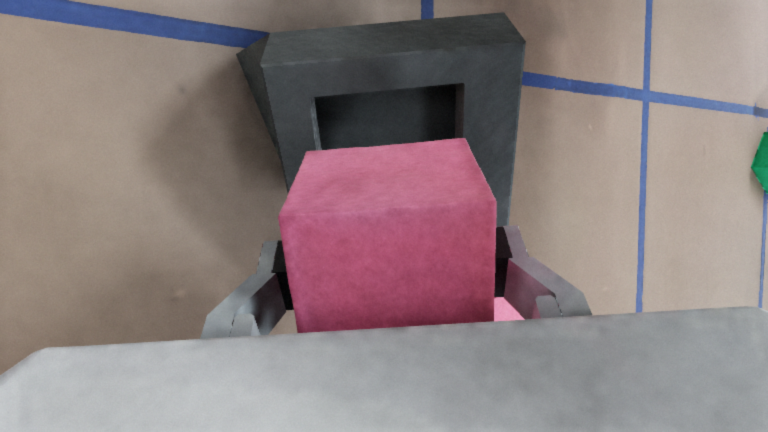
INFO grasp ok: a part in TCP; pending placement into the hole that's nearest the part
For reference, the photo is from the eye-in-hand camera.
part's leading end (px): (389, 217)
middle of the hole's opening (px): (390, 158)
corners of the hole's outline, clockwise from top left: (306, 96), (464, 83), (461, 210), (327, 221)
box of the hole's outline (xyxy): [306, 83, 464, 221]
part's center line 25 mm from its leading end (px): (391, 248)
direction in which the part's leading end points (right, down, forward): [-0.02, -0.42, 0.91]
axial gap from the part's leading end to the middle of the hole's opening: 35 mm
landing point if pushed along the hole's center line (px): (384, 168)
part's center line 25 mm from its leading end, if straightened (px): (394, 261)

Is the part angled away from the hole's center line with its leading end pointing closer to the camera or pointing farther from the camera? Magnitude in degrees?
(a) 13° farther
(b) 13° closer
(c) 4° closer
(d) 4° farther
a

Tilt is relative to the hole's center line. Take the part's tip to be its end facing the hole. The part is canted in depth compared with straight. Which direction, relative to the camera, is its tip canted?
Away from the camera

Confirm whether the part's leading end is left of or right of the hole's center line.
left

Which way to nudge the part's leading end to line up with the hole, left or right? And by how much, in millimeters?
3 mm right

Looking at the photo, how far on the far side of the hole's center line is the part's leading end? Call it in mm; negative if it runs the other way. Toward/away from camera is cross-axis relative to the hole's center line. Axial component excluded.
5
